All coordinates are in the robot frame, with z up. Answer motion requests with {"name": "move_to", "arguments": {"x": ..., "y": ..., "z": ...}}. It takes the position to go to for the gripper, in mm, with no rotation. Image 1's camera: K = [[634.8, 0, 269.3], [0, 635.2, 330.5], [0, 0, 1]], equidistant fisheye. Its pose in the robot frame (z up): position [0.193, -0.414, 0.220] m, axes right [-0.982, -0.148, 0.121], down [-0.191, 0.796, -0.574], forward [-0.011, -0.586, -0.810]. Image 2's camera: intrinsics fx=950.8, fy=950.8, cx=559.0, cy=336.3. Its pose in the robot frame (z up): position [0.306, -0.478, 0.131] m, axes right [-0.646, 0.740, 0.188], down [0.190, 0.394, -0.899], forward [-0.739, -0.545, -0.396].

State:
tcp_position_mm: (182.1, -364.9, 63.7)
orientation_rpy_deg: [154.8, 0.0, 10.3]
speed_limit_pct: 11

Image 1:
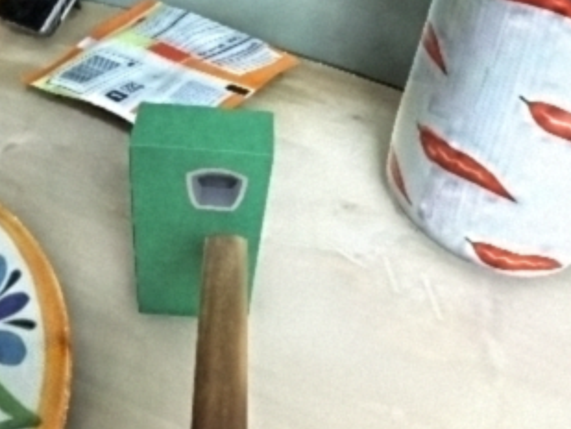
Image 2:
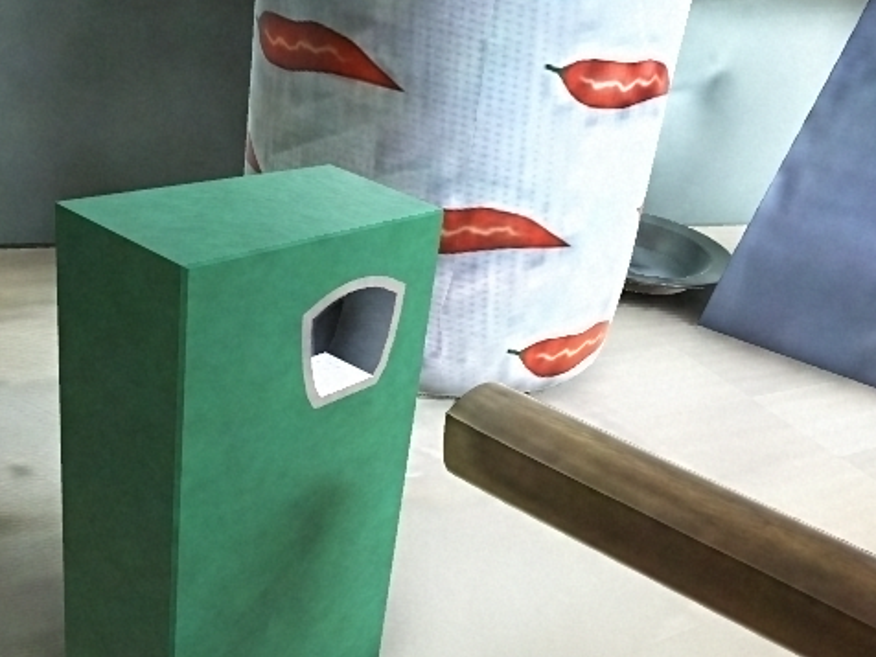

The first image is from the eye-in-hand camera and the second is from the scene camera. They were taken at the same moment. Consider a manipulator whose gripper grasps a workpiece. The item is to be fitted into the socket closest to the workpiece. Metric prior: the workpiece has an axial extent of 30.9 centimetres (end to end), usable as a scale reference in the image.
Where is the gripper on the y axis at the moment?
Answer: -364.9 mm
